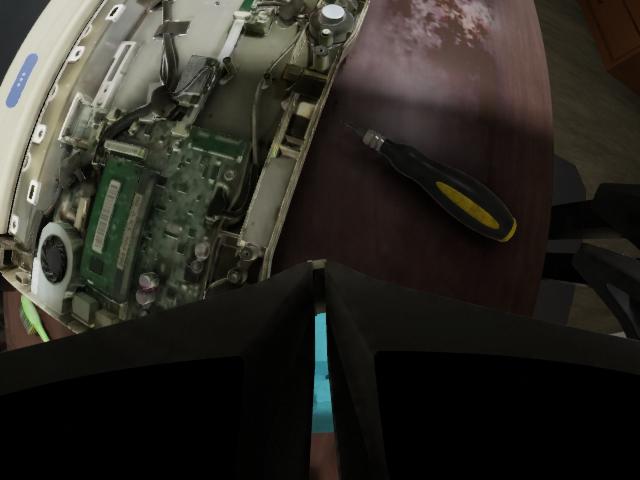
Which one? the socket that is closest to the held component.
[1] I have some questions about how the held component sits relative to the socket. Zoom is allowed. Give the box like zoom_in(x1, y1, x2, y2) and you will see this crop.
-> zoom_in(210, 240, 410, 440)
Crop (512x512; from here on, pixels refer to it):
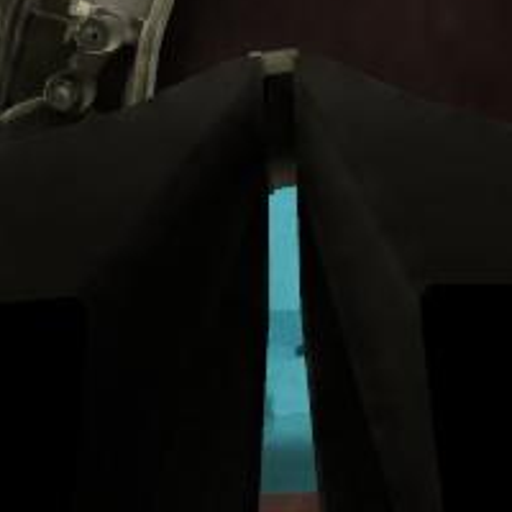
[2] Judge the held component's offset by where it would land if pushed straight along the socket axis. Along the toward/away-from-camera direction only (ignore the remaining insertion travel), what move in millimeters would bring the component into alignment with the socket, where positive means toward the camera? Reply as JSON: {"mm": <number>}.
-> {"mm": 1.5}
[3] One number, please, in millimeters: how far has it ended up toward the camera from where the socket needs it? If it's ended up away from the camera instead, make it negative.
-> -1.5 mm
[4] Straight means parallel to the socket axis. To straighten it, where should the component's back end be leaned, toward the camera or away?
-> It should be leaned away from the camera.
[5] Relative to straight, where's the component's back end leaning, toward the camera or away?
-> It's leaning toward the camera.
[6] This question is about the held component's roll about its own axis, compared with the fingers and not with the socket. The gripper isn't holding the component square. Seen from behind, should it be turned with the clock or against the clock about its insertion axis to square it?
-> It should be turned with the clock.
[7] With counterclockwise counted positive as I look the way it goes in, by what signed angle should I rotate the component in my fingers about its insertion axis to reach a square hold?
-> -12°
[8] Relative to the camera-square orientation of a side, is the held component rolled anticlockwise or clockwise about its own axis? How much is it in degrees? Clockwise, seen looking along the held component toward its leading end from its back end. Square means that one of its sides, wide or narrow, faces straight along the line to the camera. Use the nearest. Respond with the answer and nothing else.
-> 11 degrees anticlockwise
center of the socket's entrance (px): (291, 334)
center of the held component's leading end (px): (281, 180)
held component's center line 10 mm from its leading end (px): (279, 117)
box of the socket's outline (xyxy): [256, 308, 326, 361]
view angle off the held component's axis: 42 degrees
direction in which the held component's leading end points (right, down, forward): [0.02, 0.83, 0.56]
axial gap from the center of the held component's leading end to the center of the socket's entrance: 31.1 mm
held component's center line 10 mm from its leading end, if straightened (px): (277, 115)
